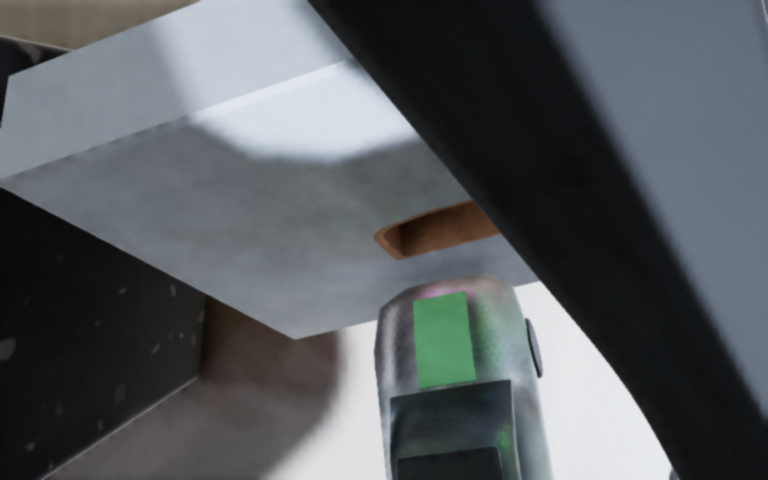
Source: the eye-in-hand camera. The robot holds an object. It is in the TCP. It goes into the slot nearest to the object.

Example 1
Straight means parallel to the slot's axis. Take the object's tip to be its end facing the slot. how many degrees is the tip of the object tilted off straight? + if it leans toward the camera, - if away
-2°
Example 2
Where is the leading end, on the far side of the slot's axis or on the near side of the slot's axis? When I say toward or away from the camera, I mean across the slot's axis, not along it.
Far side
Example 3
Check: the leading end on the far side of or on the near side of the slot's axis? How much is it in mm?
Far side, 10.8 mm
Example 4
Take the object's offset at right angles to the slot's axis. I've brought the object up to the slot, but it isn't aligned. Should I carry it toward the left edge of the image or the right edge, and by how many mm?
The right edge, 5.9 mm
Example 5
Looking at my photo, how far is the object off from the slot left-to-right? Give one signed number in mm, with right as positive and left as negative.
-5.9 mm
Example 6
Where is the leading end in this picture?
(444, 283)
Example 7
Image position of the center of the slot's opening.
(470, 222)
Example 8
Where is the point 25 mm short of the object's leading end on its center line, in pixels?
(465, 443)
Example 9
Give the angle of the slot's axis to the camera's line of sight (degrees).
65°
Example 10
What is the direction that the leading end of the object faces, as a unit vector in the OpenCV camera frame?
[-0.08, -0.89, 0.45]
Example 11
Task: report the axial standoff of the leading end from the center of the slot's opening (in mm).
4.8 mm
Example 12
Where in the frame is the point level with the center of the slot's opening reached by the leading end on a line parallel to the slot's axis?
(439, 257)
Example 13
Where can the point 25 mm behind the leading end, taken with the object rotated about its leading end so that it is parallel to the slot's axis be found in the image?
(475, 443)
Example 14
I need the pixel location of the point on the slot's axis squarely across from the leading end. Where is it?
(476, 251)
